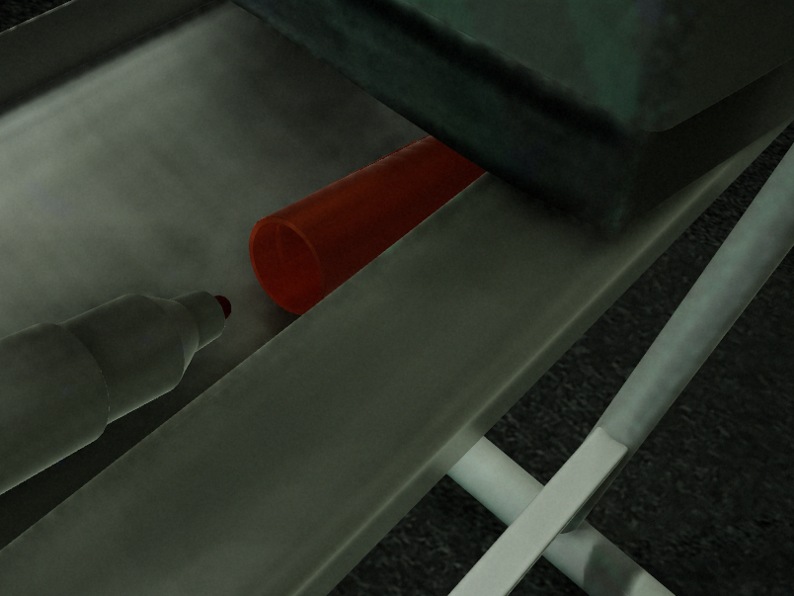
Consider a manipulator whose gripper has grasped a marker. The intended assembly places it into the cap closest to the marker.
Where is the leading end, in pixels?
(226, 304)
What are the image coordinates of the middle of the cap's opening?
(286, 266)
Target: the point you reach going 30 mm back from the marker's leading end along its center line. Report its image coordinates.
(64, 382)
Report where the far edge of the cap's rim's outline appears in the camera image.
(261, 279)
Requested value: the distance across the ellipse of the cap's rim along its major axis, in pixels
94 px
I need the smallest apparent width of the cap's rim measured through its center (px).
57 px
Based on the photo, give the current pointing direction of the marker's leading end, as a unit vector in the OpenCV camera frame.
[0.61, -0.36, 0.70]
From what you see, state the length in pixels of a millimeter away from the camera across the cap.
4.1
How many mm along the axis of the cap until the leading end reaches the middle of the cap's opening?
16.5 mm
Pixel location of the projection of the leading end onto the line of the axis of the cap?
(205, 310)
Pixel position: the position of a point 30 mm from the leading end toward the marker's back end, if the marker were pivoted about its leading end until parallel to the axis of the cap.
(54, 399)
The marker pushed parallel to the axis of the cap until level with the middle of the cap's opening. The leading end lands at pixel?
(307, 259)
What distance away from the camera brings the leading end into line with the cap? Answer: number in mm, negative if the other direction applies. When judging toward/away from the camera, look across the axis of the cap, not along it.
5.2
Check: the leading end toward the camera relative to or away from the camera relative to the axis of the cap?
toward
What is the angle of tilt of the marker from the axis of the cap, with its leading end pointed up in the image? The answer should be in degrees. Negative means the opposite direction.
-2
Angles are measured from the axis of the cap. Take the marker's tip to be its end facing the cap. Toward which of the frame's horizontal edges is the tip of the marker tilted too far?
Toward the bottom edge
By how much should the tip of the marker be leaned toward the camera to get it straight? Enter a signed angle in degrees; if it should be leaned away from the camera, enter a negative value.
8°
